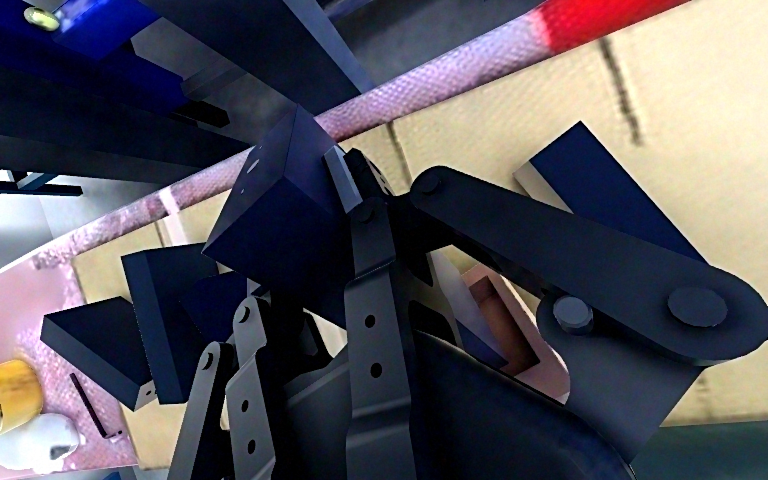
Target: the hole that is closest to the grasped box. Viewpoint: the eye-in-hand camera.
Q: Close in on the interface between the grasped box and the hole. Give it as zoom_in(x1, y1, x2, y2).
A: zoom_in(210, 40, 650, 480)
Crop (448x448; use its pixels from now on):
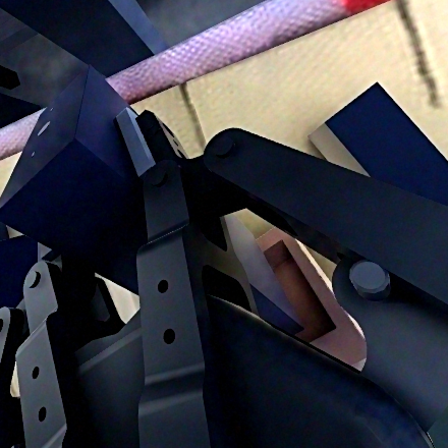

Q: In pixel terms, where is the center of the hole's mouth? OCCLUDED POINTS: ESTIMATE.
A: [277, 291]

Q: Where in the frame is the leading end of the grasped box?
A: [251, 287]

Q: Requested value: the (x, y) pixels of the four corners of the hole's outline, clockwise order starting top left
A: [239, 267], [281, 239], [336, 327], [271, 363]

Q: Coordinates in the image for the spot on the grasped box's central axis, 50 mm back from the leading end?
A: [210, 252]

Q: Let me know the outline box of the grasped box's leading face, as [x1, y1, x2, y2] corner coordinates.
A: [214, 233, 305, 356]

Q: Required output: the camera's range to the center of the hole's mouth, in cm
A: 20.9 cm

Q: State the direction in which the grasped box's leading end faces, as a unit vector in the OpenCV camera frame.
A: [0.61, 0.55, 0.57]

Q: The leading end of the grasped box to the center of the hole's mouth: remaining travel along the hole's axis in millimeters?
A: 10 mm

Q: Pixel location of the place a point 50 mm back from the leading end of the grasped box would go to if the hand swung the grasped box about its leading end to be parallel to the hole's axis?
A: [203, 239]

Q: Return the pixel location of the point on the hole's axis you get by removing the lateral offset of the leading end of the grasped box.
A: [268, 281]

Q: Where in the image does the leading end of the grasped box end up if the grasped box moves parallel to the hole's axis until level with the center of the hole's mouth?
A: [260, 295]

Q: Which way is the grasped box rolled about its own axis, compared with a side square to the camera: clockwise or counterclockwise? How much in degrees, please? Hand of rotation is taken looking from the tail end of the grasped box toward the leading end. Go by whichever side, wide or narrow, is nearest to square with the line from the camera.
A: Clockwise, 24°

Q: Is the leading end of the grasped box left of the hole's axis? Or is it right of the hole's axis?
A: Left

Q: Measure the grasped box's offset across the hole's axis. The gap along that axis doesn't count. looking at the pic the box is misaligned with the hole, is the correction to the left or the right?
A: to the right

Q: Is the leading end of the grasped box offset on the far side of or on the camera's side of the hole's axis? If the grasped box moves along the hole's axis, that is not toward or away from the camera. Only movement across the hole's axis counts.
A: Far side

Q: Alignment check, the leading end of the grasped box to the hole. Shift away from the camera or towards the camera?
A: Towards

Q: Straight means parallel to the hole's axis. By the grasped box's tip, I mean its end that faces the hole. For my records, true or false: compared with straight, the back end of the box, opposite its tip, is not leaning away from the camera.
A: True

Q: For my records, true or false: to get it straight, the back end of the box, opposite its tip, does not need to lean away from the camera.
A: False

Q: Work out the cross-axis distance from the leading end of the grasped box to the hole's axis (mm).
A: 12 mm
